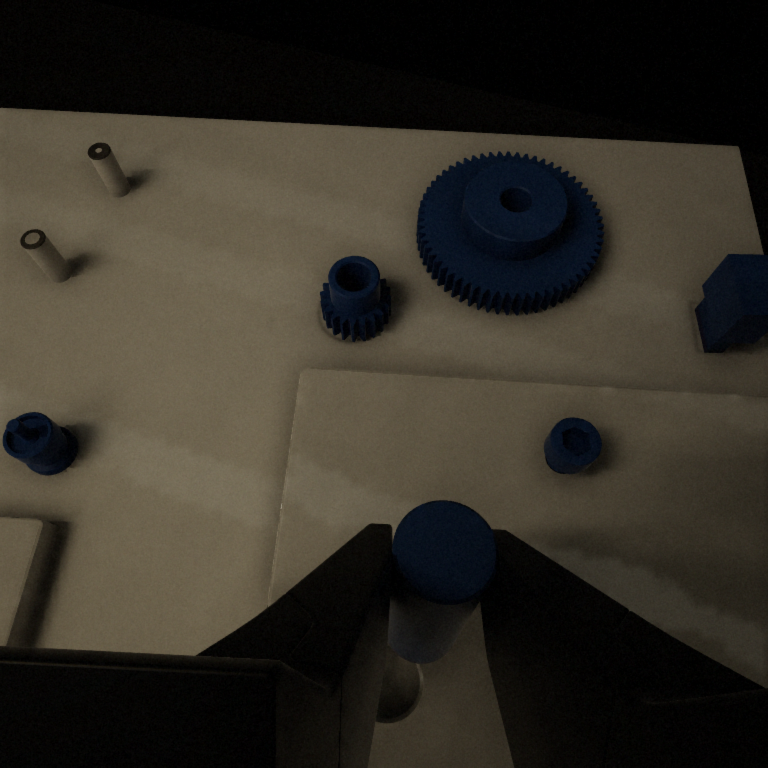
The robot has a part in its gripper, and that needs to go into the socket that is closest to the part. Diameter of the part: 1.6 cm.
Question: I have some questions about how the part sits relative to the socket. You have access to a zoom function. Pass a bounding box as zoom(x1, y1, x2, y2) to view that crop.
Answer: zoom(300, 468, 600, 768)
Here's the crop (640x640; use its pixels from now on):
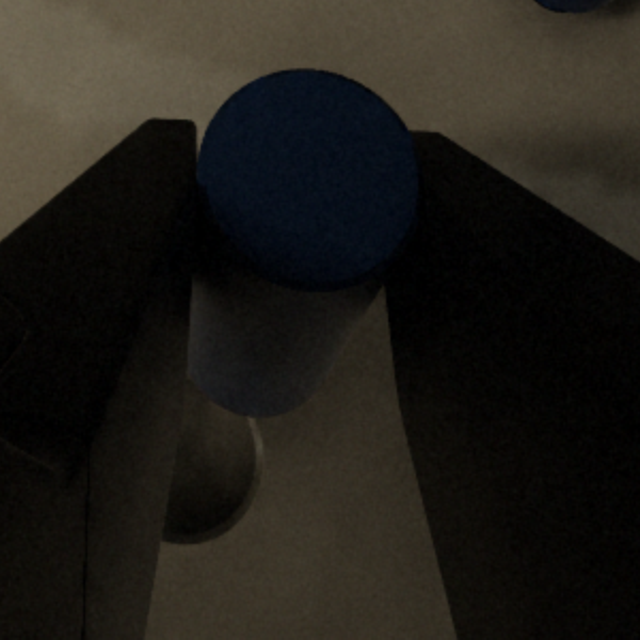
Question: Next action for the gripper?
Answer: Tilt the part's rear end 9 degrees toward the bottom of the picture, pivoting on its leading end. Move the part 7.1 mm to the left and 11.6 mm toward the bottom of the picture. Then slide it straight in.
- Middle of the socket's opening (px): [186, 456]
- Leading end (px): [256, 332]
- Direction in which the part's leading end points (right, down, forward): [-0.03, 0.55, 0.83]
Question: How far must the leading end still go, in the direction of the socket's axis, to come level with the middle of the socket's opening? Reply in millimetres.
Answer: Unclear when looking along the axis: about 13 to 30 mm. A side view would help.
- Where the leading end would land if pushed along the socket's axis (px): [248, 343]
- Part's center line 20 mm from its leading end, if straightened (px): [268, 317]
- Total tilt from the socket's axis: 9 degrees
